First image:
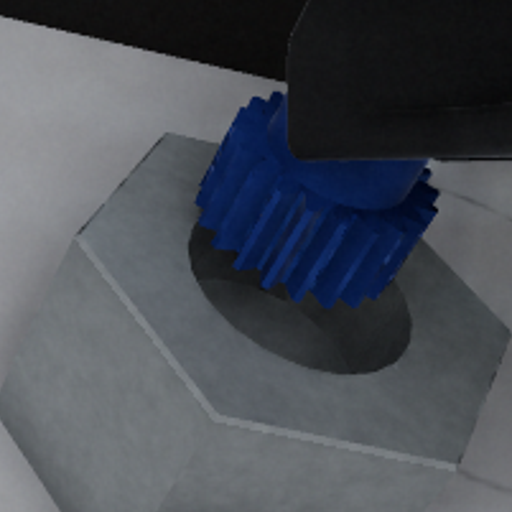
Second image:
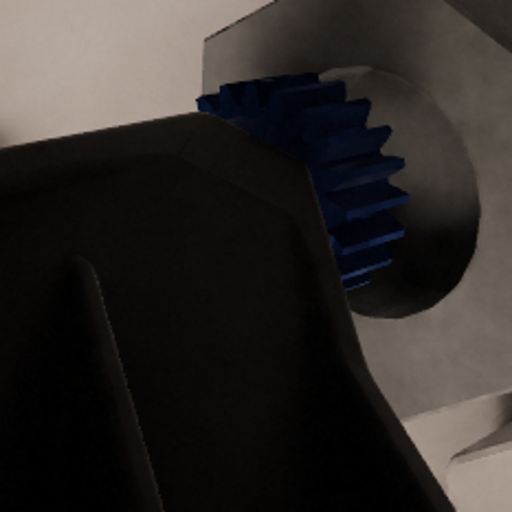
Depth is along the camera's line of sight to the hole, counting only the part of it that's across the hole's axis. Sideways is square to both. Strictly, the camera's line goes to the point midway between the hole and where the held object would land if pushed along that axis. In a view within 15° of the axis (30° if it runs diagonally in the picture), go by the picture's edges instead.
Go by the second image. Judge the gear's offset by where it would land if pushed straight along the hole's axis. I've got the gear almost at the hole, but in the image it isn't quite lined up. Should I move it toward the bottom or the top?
bottom
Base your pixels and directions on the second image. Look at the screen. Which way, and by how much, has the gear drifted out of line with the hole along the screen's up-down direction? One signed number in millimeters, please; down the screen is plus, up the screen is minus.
-2 mm
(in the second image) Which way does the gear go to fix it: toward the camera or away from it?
Toward the camera, 3 mm.
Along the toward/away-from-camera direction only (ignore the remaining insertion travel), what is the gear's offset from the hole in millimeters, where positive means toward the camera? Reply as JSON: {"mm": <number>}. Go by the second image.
{"mm": -3}
